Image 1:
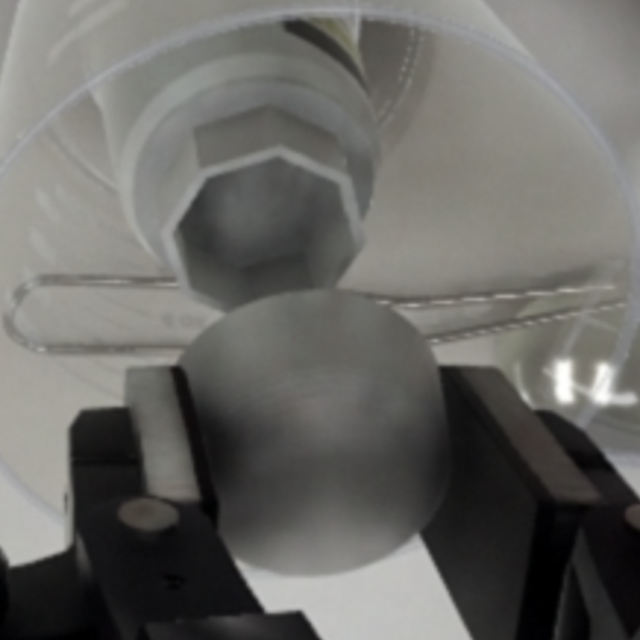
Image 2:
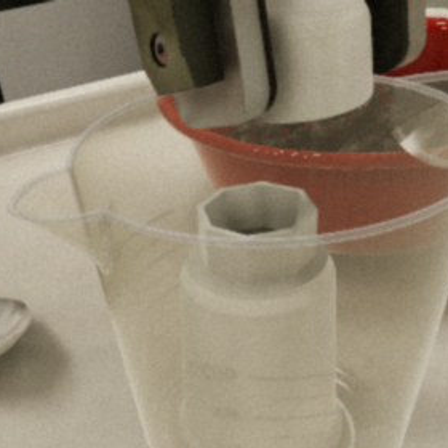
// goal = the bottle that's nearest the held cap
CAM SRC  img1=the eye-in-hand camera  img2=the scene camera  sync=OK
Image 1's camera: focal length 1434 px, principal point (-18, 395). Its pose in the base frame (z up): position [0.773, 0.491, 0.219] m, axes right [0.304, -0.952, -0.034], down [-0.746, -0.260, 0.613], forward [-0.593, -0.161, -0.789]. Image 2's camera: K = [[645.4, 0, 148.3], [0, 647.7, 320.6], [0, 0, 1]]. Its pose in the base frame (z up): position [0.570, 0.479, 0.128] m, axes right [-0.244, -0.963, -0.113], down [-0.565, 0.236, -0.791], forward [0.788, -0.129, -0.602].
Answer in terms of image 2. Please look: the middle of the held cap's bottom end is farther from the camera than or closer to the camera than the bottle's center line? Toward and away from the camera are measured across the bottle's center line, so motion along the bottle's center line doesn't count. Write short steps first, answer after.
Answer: Image 2: leading end at (283, 92), bottle at (255, 208)
Image 1: leading end at (300, 405), bottle at (263, 238)
Let g be the gap along the axis, d the offset away from image 2's camera, and s the offset to the right in image 2
s ≈ 5.7 mm
In image 2 it looks 21.4 mm out along the axis: 0.88 g + 0.47 d - 0.01 s = 21.4
In image 1 it looks -0.1 mm across the axis (right is positive): 0.85 d + 0.53 s = -0.1
Solving: g = 26.3 mm, d = -3.7 mm
Final answer: closer

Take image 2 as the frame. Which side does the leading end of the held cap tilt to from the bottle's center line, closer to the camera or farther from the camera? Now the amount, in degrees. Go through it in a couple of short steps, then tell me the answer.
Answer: If it were straight, the held cap would be seen about 71° from end-on
It's seen about 72° from end-on
Its rear end leans 72 - 71 = 1° farther from the camera, so its leading end points closer to the camera
Final answer: 1° closer
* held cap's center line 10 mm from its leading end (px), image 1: (313, 461)
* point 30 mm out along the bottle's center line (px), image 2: (253, 68)
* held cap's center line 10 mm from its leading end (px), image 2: (284, 36)
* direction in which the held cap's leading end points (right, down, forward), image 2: [0.11, 0.80, 0.60]
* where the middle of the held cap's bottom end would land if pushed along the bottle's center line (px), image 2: (282, 215)
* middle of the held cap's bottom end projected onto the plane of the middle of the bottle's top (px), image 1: (271, 281)
